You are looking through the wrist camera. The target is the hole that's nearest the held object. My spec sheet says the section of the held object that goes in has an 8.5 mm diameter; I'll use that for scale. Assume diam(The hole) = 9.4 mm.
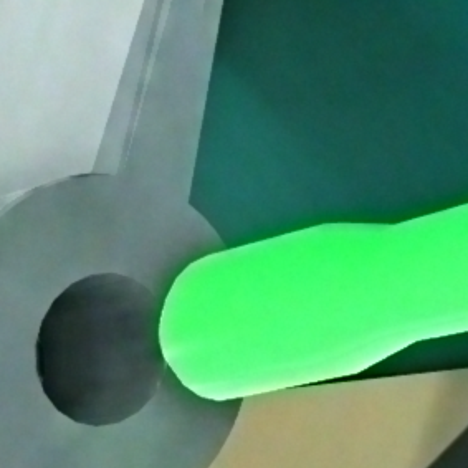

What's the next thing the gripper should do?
Swing the held object's tail end 4° to the near side, pivoting on its leading end. Then push it straight in.
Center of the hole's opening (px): [104, 348]
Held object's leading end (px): [194, 332]
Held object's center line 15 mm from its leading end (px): [361, 293]
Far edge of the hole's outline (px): [170, 336]
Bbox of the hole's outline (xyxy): [35, 272, 170, 426]
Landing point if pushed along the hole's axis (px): [111, 347]
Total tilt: 4°
